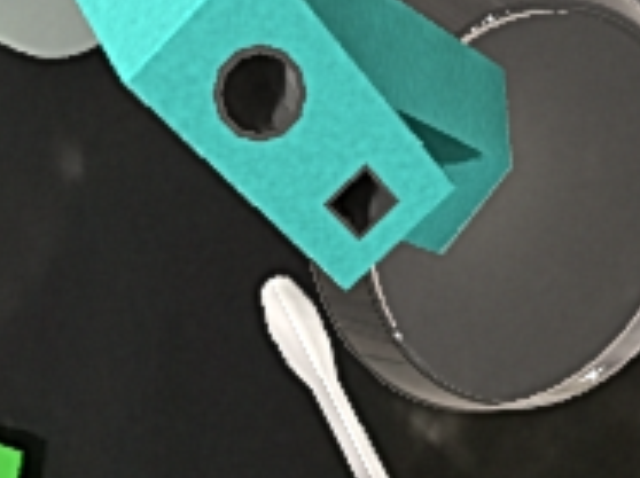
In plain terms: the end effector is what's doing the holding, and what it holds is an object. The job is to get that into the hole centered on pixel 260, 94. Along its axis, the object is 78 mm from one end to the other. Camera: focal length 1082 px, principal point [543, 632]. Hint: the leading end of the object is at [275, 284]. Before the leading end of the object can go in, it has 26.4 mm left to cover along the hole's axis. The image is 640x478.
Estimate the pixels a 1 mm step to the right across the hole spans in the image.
8.9

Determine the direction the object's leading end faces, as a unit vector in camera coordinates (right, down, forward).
[-0.42, -0.76, 0.50]

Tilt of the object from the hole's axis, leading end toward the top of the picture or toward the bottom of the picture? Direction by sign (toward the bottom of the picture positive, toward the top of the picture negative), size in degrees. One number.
-3

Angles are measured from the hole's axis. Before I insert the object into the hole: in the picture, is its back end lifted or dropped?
Dropped

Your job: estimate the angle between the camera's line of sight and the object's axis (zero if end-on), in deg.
38°

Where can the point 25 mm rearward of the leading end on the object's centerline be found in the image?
[359, 452]

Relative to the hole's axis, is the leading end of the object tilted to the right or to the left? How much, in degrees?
right, 2°

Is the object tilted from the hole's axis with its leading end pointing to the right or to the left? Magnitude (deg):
right, 2°

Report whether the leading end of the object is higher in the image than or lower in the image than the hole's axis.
lower

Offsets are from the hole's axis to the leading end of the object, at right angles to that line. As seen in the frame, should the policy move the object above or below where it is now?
Above

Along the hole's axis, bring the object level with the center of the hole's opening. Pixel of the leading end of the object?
[198, 158]
